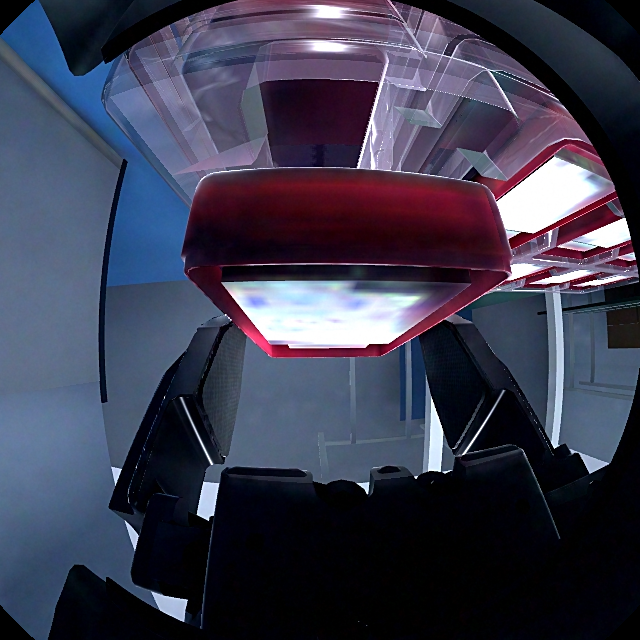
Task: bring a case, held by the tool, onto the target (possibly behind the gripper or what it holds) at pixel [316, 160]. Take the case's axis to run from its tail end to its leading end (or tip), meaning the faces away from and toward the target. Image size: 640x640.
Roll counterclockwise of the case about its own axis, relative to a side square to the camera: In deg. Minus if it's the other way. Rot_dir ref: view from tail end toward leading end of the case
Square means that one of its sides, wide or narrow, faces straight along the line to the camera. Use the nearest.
-5

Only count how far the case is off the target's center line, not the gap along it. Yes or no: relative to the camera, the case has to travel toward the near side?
No

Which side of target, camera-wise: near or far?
Near.

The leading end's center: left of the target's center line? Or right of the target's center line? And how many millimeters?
right, 4.6 mm

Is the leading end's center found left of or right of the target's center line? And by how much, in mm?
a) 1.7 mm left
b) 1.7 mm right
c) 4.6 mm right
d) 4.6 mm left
c

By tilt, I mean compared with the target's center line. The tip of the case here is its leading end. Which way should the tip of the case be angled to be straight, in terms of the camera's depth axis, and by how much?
Toward the camera, 10°

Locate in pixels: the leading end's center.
[333, 281]

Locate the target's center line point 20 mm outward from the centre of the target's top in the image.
[318, 202]

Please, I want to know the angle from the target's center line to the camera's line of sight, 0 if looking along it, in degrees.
55°

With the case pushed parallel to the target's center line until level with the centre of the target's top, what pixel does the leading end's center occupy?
[327, 154]

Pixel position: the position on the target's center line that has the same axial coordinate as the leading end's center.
[320, 283]

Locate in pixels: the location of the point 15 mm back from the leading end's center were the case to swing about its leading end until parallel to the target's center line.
[334, 324]
